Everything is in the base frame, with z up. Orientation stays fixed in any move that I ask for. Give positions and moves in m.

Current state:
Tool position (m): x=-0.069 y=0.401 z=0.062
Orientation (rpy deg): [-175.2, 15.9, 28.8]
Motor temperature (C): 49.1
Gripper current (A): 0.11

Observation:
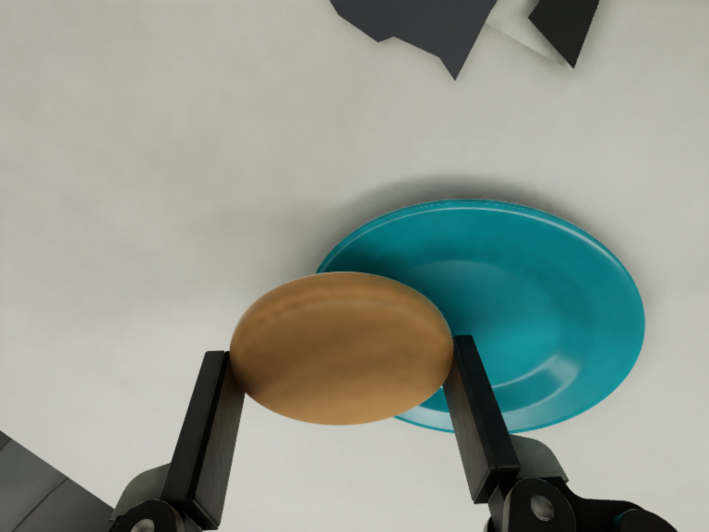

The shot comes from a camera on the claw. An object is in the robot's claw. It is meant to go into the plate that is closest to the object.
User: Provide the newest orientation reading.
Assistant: [-175.2, 15.9, 28.8]
